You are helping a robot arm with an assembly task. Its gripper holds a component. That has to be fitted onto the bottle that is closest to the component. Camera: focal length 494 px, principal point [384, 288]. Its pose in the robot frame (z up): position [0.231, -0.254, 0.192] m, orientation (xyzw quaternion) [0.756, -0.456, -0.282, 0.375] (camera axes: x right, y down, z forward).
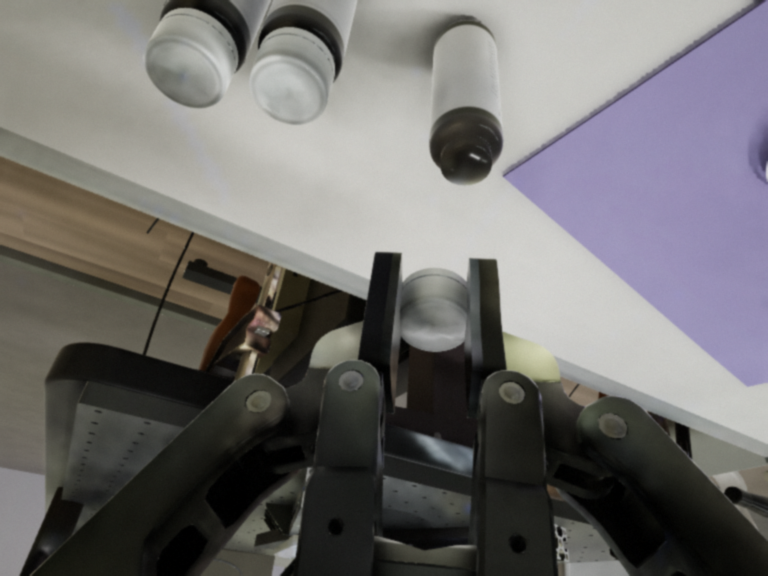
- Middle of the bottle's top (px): [466, 166]
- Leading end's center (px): [434, 295]
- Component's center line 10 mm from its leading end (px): [433, 318]
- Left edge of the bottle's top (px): [440, 167]
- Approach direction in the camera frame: [0.08, -0.82, 0.56]
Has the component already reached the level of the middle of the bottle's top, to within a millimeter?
No
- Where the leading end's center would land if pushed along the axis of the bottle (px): [438, 199]
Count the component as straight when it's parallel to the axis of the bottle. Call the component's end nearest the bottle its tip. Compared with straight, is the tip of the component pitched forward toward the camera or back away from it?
The tip is pitched back away from the camera.
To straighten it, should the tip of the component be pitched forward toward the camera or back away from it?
The tip should be pitched forward toward the camera.
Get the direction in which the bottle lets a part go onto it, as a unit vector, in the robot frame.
[0.00, 0.00, -1.00]
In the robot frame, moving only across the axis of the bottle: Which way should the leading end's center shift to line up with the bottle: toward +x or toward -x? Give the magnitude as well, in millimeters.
+x, 16.9 mm
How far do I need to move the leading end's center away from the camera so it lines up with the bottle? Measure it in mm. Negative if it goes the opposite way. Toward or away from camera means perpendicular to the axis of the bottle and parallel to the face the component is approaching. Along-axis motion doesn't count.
-14.3
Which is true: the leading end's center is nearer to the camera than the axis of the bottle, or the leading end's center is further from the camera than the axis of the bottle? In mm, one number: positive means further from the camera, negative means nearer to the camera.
14.3
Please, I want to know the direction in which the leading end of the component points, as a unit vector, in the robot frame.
[-0.23, -0.14, -0.96]
